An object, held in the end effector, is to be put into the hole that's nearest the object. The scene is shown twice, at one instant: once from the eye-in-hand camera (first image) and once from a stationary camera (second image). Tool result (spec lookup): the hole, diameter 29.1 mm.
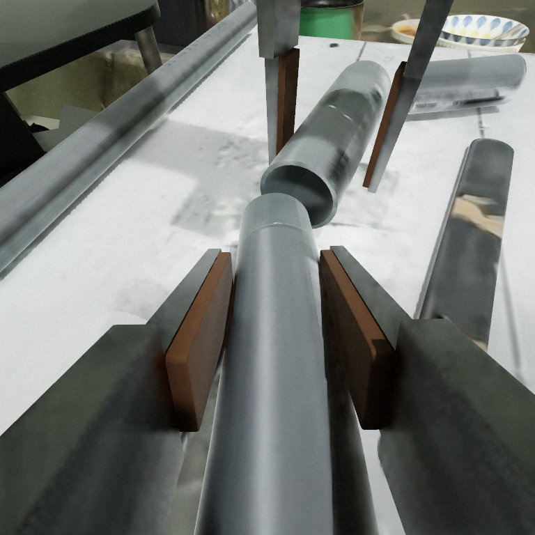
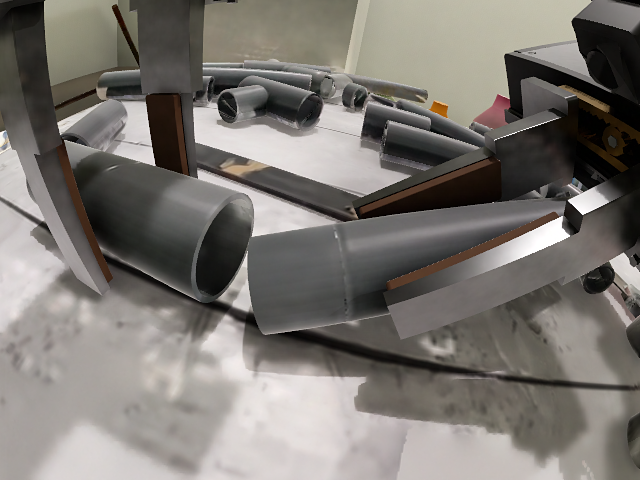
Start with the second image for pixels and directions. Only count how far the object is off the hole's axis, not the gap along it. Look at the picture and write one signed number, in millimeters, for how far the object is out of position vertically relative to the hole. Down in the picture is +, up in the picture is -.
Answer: +5.6 mm

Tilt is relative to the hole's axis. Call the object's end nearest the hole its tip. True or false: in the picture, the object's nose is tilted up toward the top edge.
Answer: False

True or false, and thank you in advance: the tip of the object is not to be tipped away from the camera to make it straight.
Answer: False

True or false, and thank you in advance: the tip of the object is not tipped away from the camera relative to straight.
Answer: True
